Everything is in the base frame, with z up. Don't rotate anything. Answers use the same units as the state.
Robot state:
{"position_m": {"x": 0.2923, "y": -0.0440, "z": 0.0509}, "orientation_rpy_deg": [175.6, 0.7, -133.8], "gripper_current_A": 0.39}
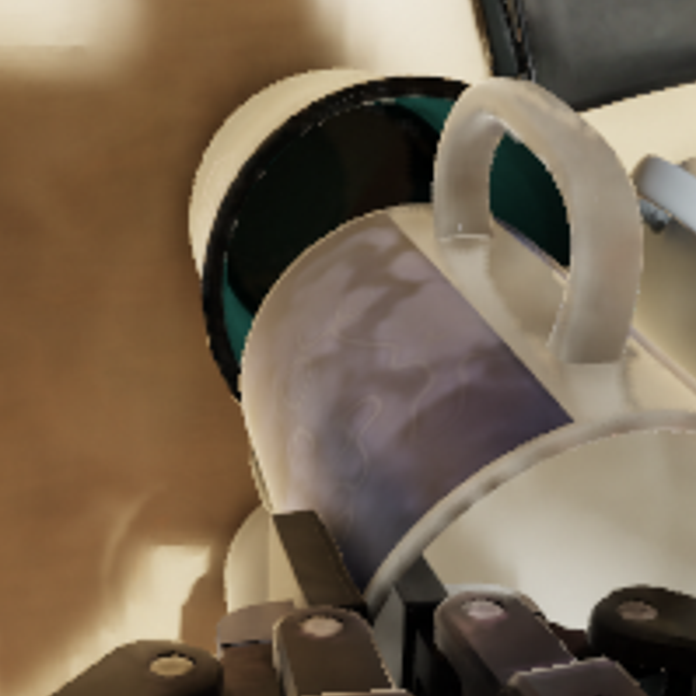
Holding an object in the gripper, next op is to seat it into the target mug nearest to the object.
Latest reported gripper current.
0.39 A
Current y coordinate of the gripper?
-0.0440
